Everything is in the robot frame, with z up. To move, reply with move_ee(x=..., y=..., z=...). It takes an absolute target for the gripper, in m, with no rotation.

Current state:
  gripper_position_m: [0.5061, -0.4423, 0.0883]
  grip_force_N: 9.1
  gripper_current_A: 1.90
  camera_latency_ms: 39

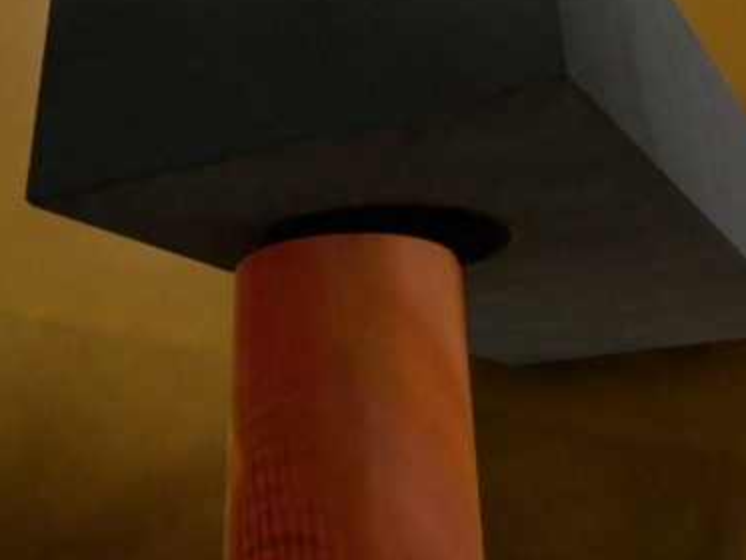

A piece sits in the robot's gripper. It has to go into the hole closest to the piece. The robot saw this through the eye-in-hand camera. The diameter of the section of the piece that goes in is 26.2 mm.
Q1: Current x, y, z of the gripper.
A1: [0.5061, -0.4423, 0.0883]
